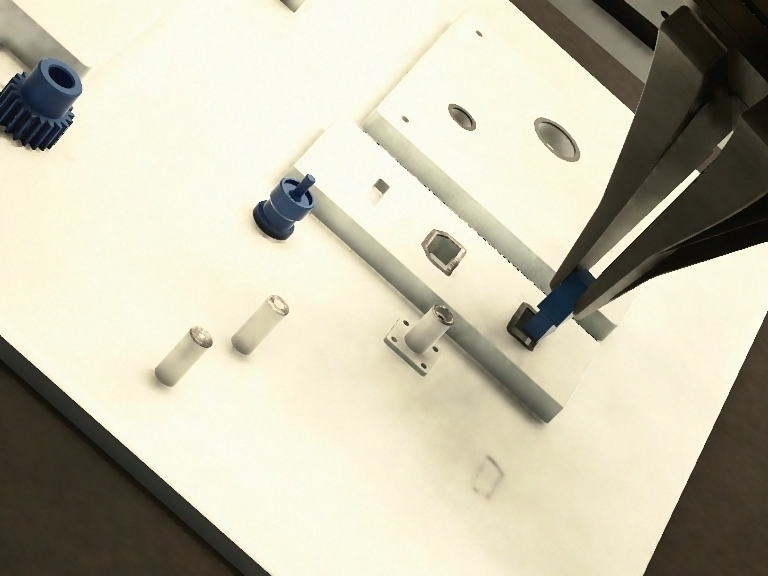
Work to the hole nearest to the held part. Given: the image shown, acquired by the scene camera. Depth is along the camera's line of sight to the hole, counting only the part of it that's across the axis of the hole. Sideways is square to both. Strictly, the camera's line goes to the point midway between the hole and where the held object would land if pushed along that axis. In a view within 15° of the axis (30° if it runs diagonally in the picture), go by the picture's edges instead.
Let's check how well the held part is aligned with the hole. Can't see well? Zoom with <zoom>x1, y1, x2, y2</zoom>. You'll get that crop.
<zoom>490, 270, 620, 400</zoom>
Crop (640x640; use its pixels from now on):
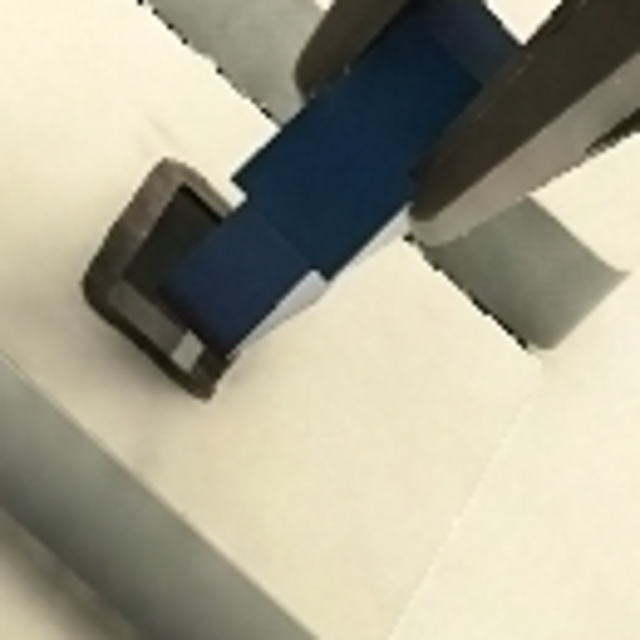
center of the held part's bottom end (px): (236, 296)
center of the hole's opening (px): (185, 276)
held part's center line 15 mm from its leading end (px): (381, 147)
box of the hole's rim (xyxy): [104, 180, 265, 375]
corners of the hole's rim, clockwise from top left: (181, 180), (265, 255), (189, 375), (104, 298)
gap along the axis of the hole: 2 mm
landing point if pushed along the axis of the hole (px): (216, 316)
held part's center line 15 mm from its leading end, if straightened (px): (378, 154)

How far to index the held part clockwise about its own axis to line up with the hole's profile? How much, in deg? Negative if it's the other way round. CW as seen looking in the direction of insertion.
-11.5

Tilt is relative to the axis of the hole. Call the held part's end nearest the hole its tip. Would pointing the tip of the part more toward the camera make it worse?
Yes

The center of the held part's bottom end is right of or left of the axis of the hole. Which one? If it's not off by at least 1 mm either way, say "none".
right

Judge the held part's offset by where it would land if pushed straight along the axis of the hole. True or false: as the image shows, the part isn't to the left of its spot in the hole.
True
